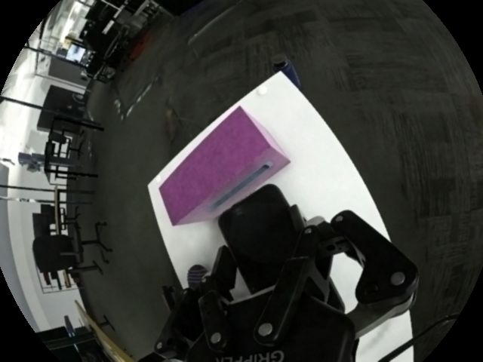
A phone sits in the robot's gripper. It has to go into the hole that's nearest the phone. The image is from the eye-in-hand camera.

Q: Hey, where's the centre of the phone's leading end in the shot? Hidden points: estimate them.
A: (244, 200)
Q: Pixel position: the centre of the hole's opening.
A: (237, 188)
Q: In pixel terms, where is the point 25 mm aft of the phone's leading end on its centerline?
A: (256, 223)
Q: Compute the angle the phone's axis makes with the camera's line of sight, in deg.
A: 70
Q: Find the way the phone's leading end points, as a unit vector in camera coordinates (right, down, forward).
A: [-0.42, -0.79, 0.44]
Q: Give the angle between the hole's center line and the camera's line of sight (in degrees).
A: 72
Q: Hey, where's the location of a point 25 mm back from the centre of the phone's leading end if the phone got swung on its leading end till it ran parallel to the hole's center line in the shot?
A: (257, 223)
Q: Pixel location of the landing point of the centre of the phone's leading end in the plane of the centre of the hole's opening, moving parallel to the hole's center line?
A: (237, 189)
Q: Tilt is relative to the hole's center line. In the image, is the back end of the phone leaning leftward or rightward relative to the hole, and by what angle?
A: Leftward, 2°
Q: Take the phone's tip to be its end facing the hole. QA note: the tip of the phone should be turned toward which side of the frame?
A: Left
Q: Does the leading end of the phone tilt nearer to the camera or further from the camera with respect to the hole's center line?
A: further
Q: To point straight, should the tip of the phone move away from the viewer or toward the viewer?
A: toward
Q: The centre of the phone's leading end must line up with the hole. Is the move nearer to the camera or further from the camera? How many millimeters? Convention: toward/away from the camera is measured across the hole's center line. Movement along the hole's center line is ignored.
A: Can't tell exactly from this view: probably between 12.0 mm nearer and 1.0 mm further. I'd look again from closer, or from another side.
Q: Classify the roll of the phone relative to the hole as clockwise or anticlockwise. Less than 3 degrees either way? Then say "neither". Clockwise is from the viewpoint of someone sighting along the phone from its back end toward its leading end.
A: clockwise
